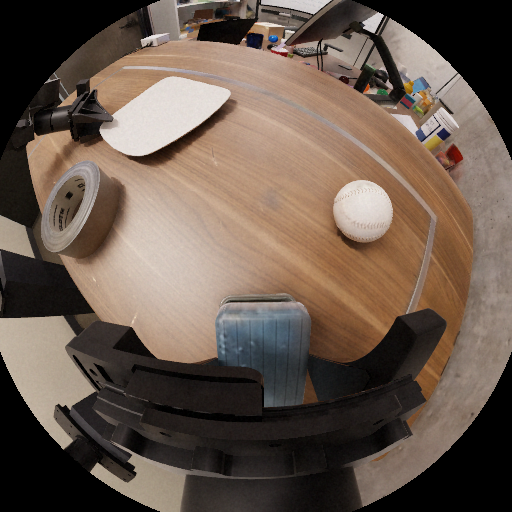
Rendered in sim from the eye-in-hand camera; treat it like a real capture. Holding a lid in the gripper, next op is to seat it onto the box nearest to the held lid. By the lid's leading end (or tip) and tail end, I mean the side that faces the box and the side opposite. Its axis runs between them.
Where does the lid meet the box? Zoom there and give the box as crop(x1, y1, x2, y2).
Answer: crop(160, 240, 370, 450)
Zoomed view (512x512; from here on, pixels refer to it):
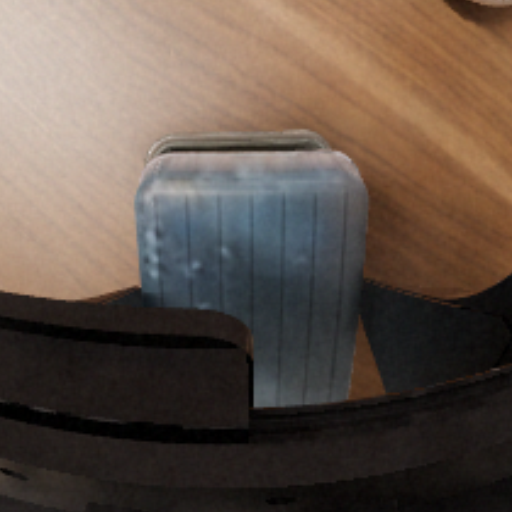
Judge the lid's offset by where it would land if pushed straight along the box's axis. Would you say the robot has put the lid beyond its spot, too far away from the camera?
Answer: Yes
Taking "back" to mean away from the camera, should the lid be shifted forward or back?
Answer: forward
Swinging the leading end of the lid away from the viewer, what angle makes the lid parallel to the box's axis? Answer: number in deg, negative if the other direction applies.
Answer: 8.5
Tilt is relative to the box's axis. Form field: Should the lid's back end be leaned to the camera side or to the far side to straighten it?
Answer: The back end should be leaned 8.5° to the camera side.
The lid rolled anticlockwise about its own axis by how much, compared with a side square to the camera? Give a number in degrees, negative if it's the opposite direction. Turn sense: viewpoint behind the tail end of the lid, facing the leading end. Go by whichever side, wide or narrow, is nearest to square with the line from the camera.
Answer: -2.3
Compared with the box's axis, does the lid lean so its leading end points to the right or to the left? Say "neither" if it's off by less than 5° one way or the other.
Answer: right
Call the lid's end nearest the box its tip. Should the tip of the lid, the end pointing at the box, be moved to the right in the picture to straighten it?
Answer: No
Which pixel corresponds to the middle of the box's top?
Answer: (245, 278)
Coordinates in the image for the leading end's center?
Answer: (250, 299)
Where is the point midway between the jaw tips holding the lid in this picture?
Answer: (251, 296)
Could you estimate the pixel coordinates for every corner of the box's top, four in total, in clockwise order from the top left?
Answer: (149, 141), (332, 136), (329, 383), (161, 394)
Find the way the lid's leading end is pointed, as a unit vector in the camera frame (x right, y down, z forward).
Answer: [0.01, 0.01, 1.00]
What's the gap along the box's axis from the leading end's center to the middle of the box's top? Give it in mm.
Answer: Hard to tell from this far: roughly 10 to 31 mm. A closer look would settle it.
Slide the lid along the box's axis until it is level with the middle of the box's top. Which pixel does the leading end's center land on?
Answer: (246, 287)
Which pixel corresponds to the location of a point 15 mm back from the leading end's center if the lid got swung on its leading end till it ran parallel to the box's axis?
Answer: (255, 314)
